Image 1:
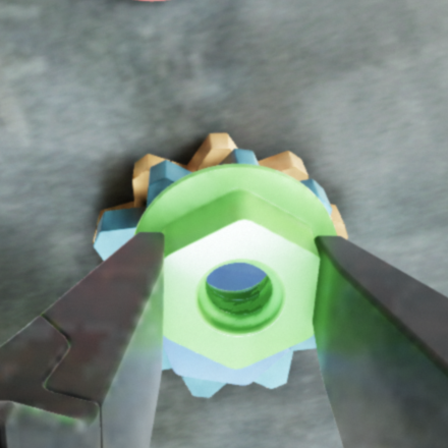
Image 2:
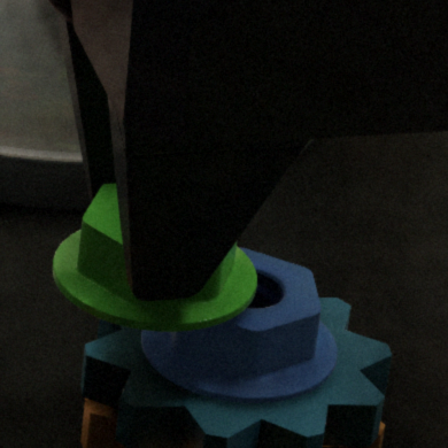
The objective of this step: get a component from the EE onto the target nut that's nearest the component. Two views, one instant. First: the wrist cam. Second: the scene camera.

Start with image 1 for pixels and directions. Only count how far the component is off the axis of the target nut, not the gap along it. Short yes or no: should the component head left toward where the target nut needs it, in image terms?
Yes

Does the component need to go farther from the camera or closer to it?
Farther from the camera, by 16.1 mm.

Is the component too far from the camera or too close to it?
Too close to the camera, by 16.1 mm.

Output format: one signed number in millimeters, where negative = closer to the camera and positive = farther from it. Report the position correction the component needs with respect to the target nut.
16.1
